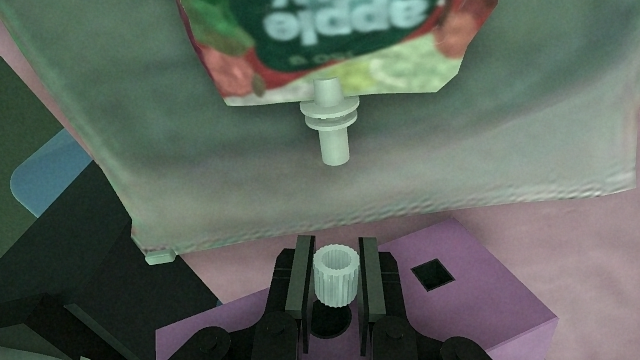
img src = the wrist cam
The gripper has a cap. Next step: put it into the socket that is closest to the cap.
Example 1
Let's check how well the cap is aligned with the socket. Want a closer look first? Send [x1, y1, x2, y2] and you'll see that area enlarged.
[300, 220, 430, 350]
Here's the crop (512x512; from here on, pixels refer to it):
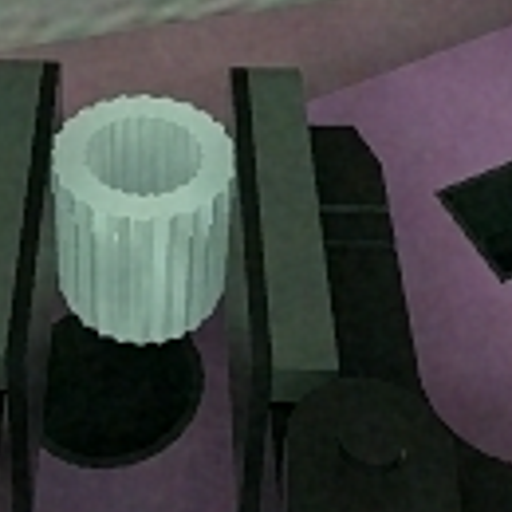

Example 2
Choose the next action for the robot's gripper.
Swing the cap's tail end 8° left and 5° to the near side, pivoting on its leading end. Move the cap 4.9 mm left and 1.0 mm to the far side. Then guide it straight in.

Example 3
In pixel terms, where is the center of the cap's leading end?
[141, 290]

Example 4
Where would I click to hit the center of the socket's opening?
[109, 381]

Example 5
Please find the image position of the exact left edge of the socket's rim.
[27, 398]

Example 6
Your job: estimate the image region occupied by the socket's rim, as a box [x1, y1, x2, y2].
[27, 311, 192, 458]

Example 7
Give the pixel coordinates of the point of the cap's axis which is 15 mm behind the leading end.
[143, 172]

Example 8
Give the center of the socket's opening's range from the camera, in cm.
16.7 cm

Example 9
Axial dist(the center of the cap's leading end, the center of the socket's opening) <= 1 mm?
no

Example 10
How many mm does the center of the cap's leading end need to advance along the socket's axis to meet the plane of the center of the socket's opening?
14.7 mm

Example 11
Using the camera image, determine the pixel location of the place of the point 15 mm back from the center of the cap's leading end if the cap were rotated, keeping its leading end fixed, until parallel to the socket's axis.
[122, 186]

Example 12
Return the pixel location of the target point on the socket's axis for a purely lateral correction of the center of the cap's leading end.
[90, 292]

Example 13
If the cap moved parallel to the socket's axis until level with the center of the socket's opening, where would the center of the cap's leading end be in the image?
[157, 379]
